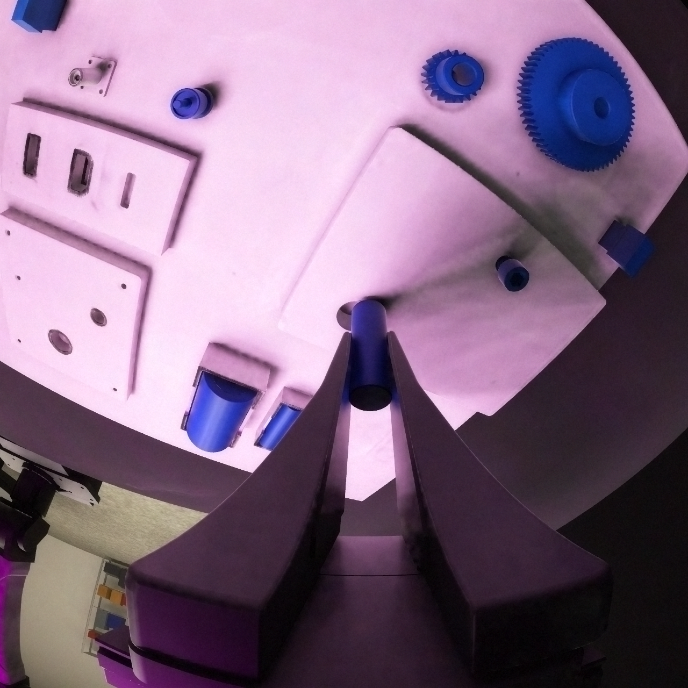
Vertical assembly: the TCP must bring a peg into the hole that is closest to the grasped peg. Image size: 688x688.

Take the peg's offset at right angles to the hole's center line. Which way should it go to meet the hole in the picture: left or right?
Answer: Left
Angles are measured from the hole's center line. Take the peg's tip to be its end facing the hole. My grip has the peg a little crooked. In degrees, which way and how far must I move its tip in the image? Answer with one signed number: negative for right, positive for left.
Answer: 3°
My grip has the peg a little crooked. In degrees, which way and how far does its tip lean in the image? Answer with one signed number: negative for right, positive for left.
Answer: -3°
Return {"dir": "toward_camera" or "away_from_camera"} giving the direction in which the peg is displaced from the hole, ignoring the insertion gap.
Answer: {"dir": "toward_camera"}
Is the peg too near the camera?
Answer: Yes
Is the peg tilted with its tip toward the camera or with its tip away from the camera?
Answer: It's tilted 4° with its tip toward the camera.
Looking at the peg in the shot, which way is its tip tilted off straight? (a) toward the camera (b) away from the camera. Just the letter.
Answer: a
